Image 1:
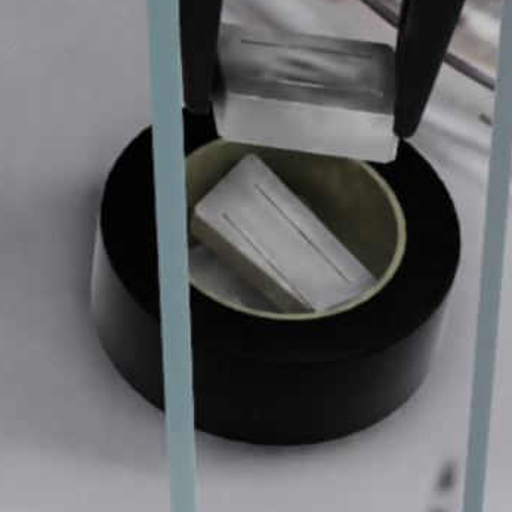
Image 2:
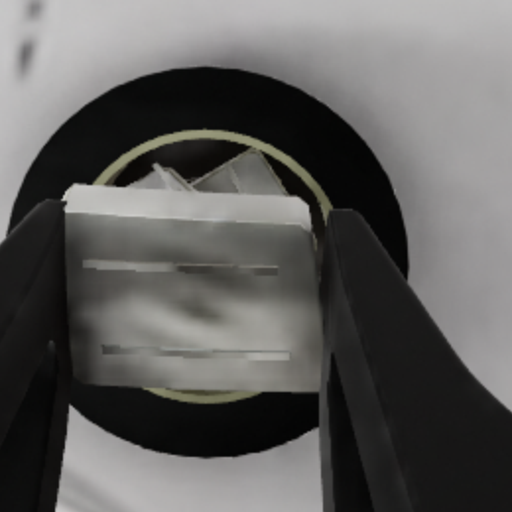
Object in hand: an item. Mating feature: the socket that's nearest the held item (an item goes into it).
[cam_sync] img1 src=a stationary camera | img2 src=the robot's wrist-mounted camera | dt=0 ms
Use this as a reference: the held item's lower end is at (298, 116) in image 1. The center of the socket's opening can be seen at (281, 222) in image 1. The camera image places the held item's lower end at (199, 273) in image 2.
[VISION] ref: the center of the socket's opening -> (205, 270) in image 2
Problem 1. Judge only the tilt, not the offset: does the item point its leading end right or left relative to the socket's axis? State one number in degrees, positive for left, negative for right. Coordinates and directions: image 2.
0.0
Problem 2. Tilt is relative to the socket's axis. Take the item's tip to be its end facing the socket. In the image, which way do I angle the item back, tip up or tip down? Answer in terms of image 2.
Tip down
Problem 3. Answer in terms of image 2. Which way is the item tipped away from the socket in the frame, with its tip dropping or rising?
rising
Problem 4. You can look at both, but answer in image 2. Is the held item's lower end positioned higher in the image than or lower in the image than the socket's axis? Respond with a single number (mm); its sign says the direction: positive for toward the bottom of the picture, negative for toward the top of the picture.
-5.2
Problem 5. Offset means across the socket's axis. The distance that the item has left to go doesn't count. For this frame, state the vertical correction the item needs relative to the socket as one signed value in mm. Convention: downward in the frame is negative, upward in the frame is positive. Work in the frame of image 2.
-5.2 mm
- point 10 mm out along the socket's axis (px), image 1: (288, 179)
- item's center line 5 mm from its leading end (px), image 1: (302, 87)
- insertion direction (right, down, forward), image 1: [-0.10, 0.63, 0.77]
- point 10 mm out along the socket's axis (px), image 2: (202, 284)
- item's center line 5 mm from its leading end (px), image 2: (197, 293)
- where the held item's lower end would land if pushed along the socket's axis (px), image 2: (209, 233)
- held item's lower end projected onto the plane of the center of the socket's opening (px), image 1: (275, 246)
